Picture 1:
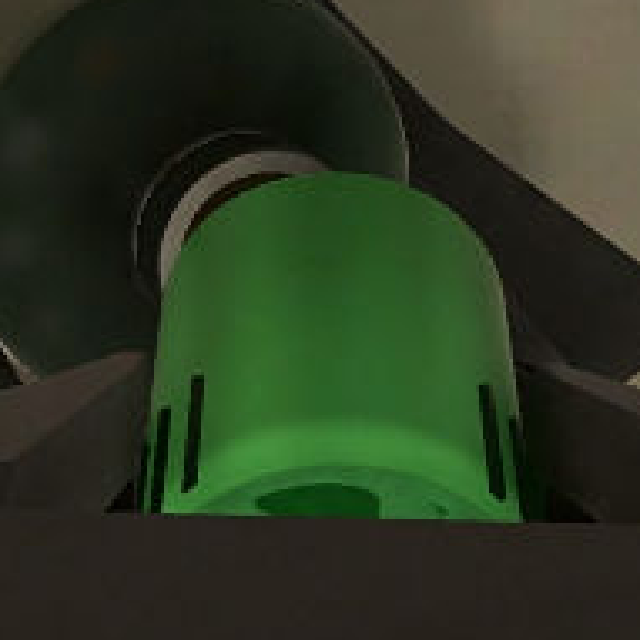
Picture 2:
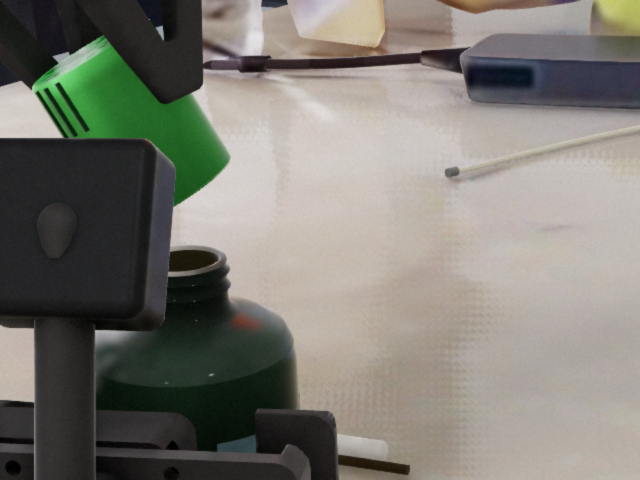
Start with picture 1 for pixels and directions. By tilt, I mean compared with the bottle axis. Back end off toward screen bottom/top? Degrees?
Toward screen bottom, 17°
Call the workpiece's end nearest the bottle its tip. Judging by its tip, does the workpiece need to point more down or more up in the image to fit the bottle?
down
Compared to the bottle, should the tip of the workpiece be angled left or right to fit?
Left.
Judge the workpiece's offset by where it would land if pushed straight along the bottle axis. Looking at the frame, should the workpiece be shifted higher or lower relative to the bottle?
Higher
